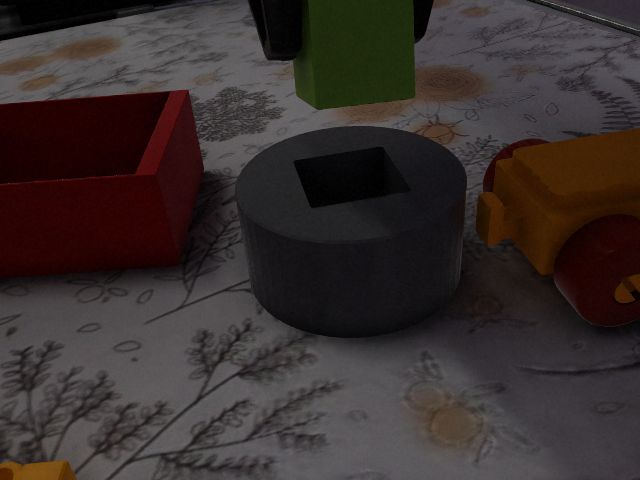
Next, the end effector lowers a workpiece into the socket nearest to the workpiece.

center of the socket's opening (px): (349, 175)
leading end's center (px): (352, 98)
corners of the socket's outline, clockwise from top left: (292, 160), (382, 146), (412, 191), (310, 208)
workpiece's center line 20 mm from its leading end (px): (348, 15)
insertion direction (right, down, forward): [0.07, 0.81, 0.58]
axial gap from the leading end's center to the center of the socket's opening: 2.4 cm
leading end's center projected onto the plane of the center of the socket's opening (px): (356, 178)
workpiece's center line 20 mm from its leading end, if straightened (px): (349, 18)
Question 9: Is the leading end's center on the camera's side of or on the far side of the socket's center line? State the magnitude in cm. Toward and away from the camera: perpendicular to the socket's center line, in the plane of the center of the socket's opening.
camera's side, 0.2 cm
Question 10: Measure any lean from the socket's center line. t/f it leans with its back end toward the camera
false
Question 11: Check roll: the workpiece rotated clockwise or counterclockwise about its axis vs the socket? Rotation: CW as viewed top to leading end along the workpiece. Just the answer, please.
counterclockwise
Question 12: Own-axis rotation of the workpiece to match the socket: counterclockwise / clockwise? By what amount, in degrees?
clockwise, 2°
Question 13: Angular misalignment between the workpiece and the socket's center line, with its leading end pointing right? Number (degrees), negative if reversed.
1
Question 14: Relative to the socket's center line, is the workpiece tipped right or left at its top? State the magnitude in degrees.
left, 1°
